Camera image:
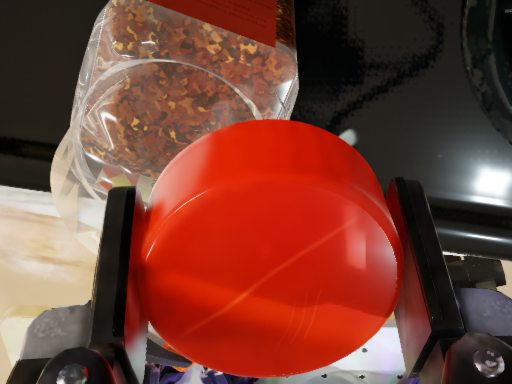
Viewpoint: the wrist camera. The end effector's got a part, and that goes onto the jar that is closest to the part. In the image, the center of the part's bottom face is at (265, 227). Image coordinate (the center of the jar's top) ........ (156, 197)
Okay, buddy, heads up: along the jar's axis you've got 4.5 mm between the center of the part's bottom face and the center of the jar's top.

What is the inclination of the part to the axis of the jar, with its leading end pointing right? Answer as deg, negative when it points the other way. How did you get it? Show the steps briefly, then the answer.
Leading end at (265, 227)
20 mm back along its center line: (273, 283)
If it were straight, that would be at (264, 285)
The difference has a component of 8.2 px right
At about 4.8 px/mm, that's 8.2 / 4.8 = 1.7 mm
Its rear end leans asin(1.7 / 20) = 5° that way, so its leading end points left
Answer: -5
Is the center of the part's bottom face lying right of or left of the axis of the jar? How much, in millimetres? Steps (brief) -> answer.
Leading end at (265, 227), jar at (156, 197)
Gap along the axis ≈ 4.5 mm
Pushed straight on, it lands at (266, 215)
Its miss has a component of 111.0 px right
Scale that way ≈ 4.18 px/mm
Offset = 111.0 / 4.18 = 26.6 mm
Answer: Right, 26.6 mm
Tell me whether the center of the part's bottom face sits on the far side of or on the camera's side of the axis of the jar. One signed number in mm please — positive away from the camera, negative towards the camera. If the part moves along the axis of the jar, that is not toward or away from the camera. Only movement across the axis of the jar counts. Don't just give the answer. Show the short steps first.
Leading end at (265, 227), jar at (156, 197)
Gap along the axis ≈ 4.5 mm
Pushed straight on, it lands at (266, 215)
Its miss has a component of 1.2 px away from the camera
Scale that way ≈ 3.4 px/mm
Offset = 1.2 / 3.4 = 0.4 mm
Answer: 0.4
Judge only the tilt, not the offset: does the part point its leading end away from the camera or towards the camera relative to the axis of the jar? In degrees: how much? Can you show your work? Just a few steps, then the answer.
If it were straight, the part would be seen about 37° from end-on
It's seen about 36° from end-on
Its rear end leans 37 - 36 = 1° towards the camera, so its leading end points away from the camera
Answer: Away, 1°
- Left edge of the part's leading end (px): (144, 214)
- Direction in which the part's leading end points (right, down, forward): [-0.06, -0.54, 0.84]
